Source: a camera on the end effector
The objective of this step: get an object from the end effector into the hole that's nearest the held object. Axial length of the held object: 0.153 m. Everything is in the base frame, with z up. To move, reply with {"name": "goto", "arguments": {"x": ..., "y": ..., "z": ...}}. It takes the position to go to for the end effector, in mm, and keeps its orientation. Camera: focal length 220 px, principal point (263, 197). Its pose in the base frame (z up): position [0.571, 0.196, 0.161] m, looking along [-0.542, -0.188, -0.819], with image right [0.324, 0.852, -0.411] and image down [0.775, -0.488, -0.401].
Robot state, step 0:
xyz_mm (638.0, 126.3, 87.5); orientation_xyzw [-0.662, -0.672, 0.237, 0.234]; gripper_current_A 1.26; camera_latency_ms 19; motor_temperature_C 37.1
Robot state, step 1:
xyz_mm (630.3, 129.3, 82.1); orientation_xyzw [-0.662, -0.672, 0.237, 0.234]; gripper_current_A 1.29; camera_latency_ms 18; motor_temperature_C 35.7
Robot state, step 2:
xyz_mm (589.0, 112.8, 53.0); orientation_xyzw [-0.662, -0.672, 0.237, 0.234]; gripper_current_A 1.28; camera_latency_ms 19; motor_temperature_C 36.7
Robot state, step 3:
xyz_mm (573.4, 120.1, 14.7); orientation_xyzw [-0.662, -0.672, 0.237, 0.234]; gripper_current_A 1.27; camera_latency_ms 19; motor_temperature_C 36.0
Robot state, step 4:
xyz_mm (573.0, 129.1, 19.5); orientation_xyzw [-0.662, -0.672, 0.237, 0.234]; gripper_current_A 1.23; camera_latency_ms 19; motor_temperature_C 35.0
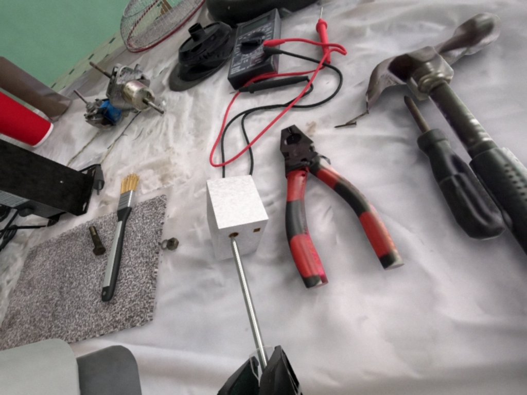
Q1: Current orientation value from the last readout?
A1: [-0.662, -0.672, 0.237, 0.234]

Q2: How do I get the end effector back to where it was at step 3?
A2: {"name": "goto", "arguments": {"x": 573.4, "y": 120.1, "z": 14.7}}
